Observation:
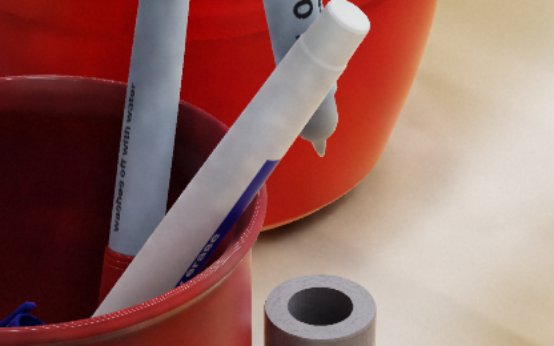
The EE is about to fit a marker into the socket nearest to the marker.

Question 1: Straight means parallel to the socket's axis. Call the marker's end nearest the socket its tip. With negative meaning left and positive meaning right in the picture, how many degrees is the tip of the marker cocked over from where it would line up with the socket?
10°
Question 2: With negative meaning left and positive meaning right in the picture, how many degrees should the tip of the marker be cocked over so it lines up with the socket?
-10°
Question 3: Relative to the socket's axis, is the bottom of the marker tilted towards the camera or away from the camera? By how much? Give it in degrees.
4° away
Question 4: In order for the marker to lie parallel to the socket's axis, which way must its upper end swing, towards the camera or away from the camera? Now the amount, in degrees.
4° away
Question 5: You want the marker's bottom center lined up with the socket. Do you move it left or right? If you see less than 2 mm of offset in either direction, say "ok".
ok
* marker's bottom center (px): (321, 155)
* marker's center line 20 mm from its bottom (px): (305, 68)
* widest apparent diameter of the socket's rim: 66 px
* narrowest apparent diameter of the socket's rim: 39 px
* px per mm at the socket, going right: 5.0
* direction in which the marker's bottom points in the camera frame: [0.15, 0.81, 0.57]
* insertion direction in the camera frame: [-0.02, 0.85, 0.52]
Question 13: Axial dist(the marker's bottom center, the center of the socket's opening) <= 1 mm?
no
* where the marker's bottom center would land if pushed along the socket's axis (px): (319, 305)
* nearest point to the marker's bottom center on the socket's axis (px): (323, 156)
